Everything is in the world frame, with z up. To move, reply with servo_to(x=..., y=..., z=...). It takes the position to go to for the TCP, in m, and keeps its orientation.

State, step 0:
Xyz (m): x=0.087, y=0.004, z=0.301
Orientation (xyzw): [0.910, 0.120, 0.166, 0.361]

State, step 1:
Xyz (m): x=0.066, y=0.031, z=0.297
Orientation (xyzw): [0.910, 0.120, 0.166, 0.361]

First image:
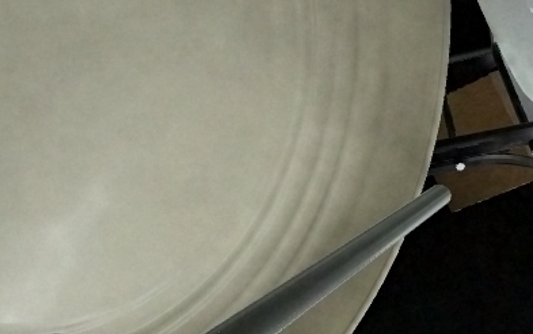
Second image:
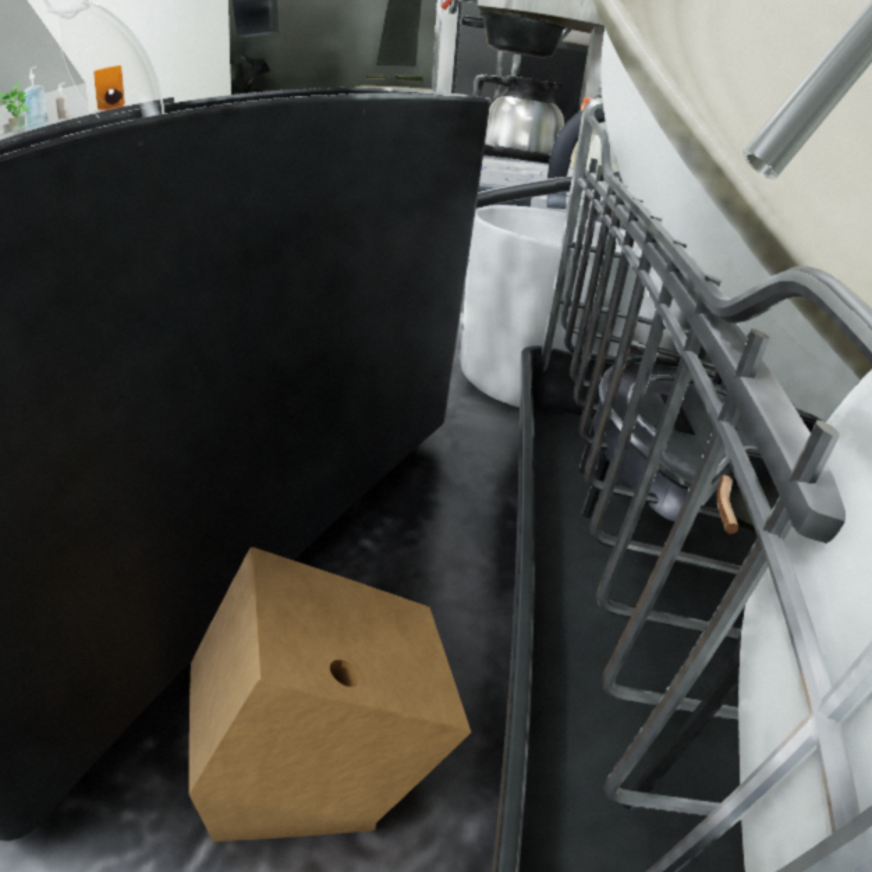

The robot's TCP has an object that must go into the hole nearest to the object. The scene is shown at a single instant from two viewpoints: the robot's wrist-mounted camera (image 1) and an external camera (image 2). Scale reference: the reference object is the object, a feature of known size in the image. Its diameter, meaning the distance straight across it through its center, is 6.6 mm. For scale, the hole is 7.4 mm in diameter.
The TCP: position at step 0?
x=0.087, y=0.004, z=0.301
